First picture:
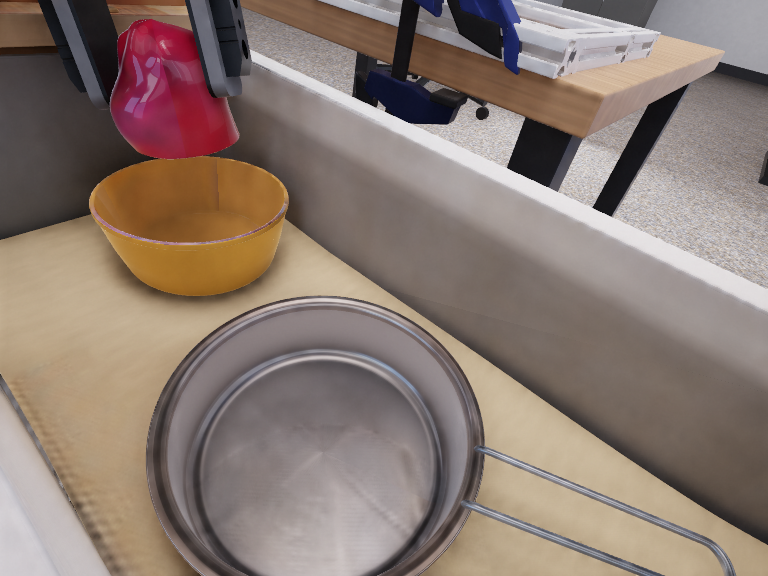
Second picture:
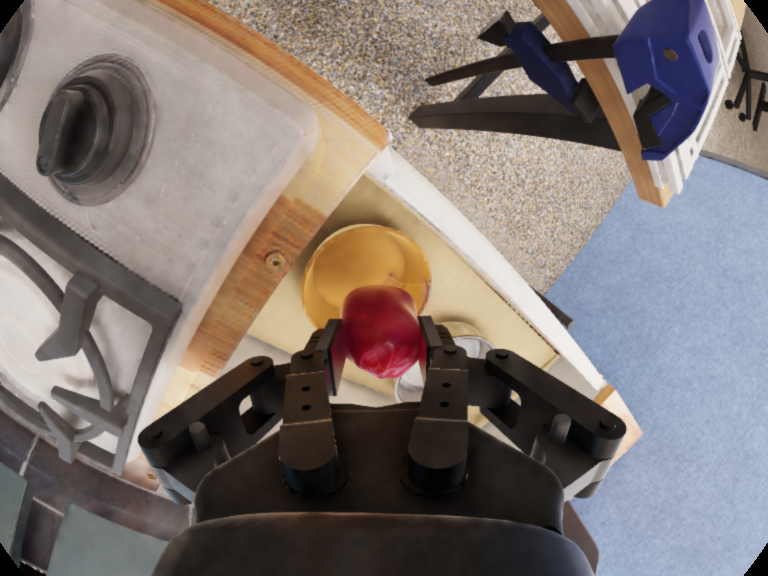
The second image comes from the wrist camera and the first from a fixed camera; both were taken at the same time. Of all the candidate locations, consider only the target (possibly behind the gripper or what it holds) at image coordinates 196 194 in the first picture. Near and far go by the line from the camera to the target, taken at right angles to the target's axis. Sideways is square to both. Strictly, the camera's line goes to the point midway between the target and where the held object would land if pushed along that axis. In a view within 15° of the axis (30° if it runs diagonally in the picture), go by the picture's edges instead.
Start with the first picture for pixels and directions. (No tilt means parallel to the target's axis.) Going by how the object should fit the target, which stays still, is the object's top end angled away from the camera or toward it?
The top end is angled 3 degrees away from the camera.

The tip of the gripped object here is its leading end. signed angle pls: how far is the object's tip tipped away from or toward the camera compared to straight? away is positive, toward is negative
-3°

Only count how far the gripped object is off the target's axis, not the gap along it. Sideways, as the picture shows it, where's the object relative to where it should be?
Too far left

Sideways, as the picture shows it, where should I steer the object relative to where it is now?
Further right

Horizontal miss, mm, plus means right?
-1.0 mm

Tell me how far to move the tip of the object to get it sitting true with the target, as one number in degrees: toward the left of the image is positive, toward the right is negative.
5°
